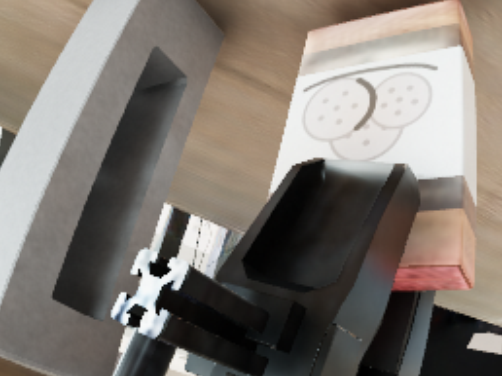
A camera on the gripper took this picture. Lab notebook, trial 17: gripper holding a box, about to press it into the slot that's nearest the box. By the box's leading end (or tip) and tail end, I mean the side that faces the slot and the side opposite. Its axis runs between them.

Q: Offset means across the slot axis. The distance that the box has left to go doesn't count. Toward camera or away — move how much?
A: 30 mm toward the camera.
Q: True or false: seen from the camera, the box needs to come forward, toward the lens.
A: True
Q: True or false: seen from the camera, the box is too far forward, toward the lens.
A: False
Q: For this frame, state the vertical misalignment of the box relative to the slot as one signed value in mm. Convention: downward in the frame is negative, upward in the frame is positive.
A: +1 mm
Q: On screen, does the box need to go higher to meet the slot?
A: No
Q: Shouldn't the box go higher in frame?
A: No
